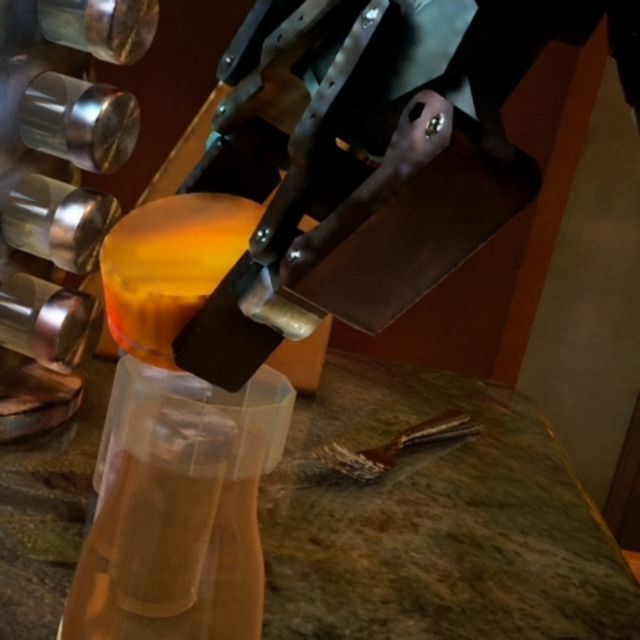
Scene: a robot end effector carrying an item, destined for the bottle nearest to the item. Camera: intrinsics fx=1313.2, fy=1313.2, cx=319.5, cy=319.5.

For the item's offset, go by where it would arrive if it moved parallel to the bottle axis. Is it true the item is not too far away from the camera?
No
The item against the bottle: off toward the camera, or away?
away
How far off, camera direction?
10.8 mm too far from the camera.
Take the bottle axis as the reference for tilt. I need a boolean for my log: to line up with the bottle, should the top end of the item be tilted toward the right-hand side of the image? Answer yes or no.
yes
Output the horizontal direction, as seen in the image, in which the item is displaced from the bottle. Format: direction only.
left
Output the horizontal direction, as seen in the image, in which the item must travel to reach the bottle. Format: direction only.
right
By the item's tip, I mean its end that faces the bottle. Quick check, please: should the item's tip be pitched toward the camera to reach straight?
Yes
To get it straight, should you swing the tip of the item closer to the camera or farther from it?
closer
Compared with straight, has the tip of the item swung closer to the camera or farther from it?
farther
